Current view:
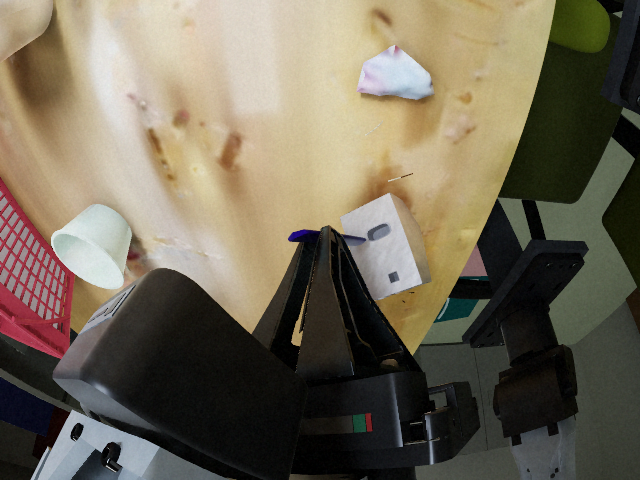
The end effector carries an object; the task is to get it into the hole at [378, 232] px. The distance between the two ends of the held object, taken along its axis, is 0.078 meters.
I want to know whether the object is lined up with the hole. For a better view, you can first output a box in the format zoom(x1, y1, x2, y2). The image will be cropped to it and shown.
zoom(310, 190, 410, 290)
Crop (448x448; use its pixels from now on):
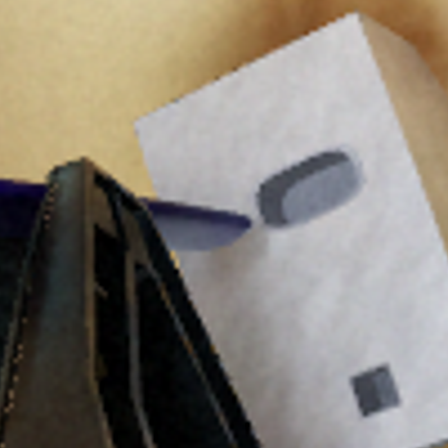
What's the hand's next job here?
Tilt the object's tail end 4° away from the viewer, pivoting on its leading end. Shift the object 9.1 mm toward the top of the picture and 8.2 mm toward the viewer. Then guide it straight in.
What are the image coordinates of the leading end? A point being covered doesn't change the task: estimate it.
(228, 234)
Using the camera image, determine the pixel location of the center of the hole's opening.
(306, 189)
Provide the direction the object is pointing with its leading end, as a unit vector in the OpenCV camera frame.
[0.49, 0.05, 0.87]
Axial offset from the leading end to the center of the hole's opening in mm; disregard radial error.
6.1 mm
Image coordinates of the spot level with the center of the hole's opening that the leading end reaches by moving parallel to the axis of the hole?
(245, 237)
